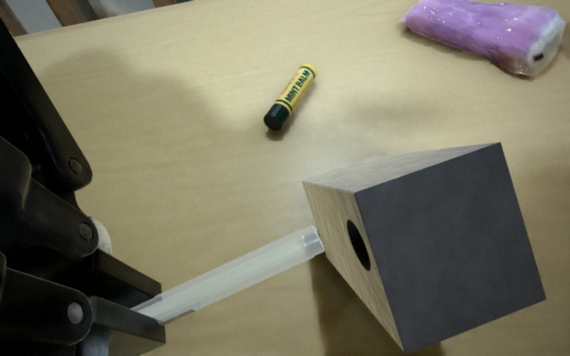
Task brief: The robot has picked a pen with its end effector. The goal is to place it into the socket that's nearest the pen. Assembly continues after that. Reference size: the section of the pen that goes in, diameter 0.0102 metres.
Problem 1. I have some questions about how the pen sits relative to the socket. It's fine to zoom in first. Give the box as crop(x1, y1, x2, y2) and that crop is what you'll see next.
crop(190, 80, 440, 330)
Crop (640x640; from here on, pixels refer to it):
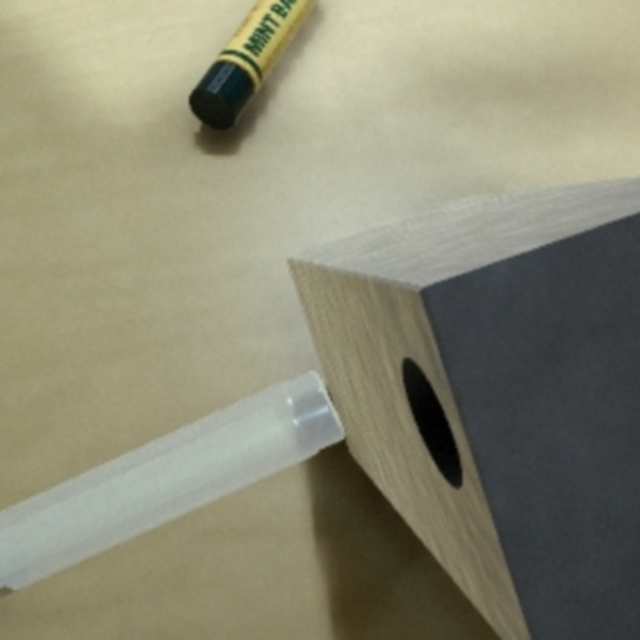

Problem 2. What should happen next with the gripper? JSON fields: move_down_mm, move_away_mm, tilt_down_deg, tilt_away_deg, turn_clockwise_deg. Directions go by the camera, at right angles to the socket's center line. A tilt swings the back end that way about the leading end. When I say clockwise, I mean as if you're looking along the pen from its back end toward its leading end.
{"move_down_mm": 6.2, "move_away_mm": -8.3, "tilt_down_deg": -5, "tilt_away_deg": -10, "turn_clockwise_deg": 0}

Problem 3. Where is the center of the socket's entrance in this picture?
[430, 421]

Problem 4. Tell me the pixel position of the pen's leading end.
[330, 403]

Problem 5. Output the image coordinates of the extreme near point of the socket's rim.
[447, 418]

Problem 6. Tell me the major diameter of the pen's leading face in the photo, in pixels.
75

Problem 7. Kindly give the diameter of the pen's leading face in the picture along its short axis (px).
4

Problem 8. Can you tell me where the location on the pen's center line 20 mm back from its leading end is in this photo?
[192, 466]

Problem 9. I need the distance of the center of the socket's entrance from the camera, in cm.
10.0 cm

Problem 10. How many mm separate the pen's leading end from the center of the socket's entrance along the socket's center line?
9.5 mm

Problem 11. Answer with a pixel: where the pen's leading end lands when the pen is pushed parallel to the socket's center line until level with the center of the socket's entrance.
[398, 379]

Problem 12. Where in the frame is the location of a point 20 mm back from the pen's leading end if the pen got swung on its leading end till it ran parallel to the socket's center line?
[184, 455]
